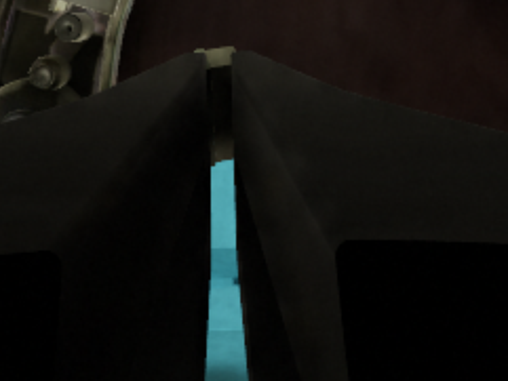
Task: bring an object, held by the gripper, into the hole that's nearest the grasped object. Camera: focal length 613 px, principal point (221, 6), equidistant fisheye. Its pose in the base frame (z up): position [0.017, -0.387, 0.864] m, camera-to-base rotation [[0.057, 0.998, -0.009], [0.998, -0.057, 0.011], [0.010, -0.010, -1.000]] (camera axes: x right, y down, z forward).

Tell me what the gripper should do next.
Swing the object's back end 2° to the far side, pivoting on its leading end. Turn it 11° clockwise, as seen from its back end. Then slide it straight in.
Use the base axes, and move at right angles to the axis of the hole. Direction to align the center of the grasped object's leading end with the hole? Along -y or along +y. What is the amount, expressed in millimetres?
0.0 mm
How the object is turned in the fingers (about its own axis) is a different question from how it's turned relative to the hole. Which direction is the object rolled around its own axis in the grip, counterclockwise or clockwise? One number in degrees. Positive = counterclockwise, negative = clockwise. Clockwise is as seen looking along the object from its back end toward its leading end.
+12
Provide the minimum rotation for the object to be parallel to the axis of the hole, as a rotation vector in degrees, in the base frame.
[1, -2, 1]
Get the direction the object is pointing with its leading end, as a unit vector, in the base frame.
[0.82, -0.02, -0.57]
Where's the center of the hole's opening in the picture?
(228, 267)
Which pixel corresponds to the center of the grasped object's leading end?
(221, 154)
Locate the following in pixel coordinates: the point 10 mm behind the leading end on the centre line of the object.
(219, 102)
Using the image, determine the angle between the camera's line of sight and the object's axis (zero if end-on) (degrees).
42°
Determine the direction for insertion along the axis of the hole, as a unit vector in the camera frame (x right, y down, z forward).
[0.04, 0.85, 0.53]
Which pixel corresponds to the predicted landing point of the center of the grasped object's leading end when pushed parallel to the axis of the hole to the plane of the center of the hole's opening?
(228, 274)
